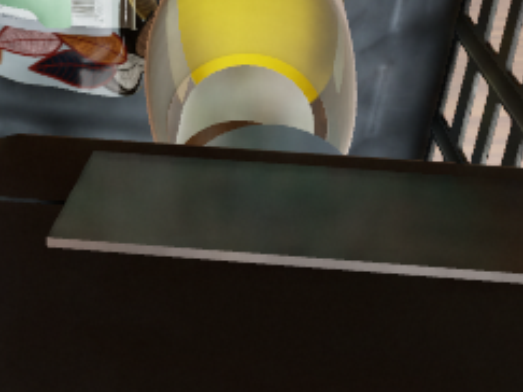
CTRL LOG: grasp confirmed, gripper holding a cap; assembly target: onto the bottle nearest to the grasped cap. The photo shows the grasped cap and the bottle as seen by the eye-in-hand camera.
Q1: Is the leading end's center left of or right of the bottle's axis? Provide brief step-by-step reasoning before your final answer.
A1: Leading end at (268, 210), bottle at (240, 188)
Gap along the axis ≈ 10.9 mm
Pushed straight on, it lands at (270, 178)
Its miss has a component of 28.6 px right
Scale that way ≈ 5.61 px/mm
Offset = 28.6 / 5.61 = 5.1 mm
So: Right

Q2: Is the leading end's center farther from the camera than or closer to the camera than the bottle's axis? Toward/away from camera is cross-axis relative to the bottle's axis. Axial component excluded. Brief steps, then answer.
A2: Leading end at (268, 210), bottle at (240, 188)
Gap along the axis ≈ 10.9 mm
Pushed straight on, it lands at (270, 178)
Its miss has a component of 12.2 px closer to the camera
Scale that way ≈ 4.9 px/mm
Offset = 12.2 / 4.9 = 2.5 mm
So: Closer

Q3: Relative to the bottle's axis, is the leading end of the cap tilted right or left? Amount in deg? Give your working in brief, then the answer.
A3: Leading end at (268, 210)
10 mm back along its center line: (268, 244)
If it were straight, that would be at (267, 244)
The difference has a component of 0.6 px right
At about 6.4 px/mm, that's 0.6 / 6.4 = 0.1 mm
Its tail end leans asin(0.1 / 10) = 1° that way, so its leading end points left
So: 1° left

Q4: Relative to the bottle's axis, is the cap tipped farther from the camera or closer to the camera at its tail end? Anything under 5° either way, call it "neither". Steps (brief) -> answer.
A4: Leading end at (268, 210)
10 mm back along its center line: (268, 244)
If it were straight, that would be at (267, 244)
The difference has a component of 0.2 px farther from the camera
At about 5.41 px/mm, that's 0.2 / 5.41 = 0.0 mm
Its tail end leans asin(0.0 / 10) = 0° that way
So: neither

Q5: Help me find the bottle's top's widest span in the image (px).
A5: 147

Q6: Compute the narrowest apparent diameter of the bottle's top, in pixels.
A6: 127

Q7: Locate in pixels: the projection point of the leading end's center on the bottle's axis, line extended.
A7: (237, 221)
